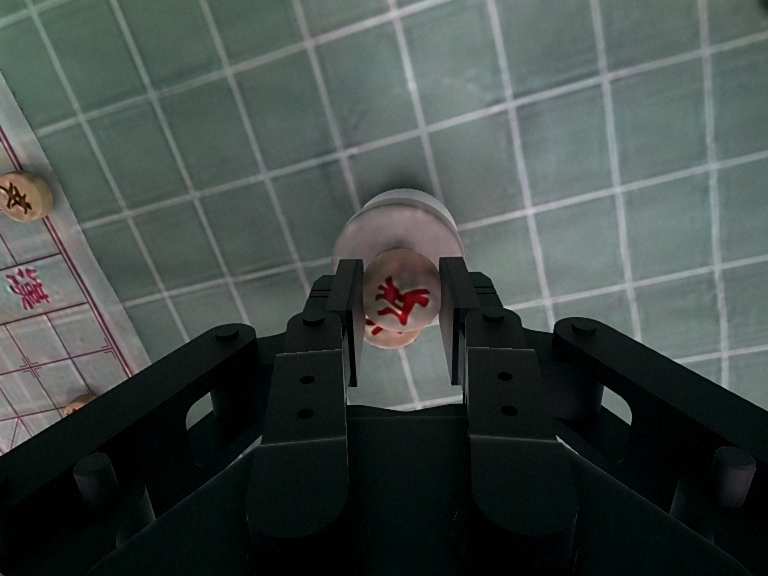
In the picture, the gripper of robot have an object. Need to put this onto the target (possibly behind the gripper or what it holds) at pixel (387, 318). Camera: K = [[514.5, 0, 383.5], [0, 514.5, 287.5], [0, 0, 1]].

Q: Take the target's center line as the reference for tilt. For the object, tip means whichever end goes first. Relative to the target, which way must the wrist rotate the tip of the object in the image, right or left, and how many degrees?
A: Right, 7 degrees
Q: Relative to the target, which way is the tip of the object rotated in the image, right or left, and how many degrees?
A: Left, 7 degrees
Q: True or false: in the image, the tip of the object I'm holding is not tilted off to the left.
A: False
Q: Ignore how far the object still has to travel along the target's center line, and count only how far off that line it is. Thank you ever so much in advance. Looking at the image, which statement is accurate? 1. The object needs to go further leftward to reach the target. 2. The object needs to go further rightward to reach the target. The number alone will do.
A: 1
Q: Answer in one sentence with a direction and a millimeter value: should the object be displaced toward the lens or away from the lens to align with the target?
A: It should be displaced 15.7 mm away from the lens.
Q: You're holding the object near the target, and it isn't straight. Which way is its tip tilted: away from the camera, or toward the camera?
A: toward
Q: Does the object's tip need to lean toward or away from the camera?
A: It needs to lean away from the camera.
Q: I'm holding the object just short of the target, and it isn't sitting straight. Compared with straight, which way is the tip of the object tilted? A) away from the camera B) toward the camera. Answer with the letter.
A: B
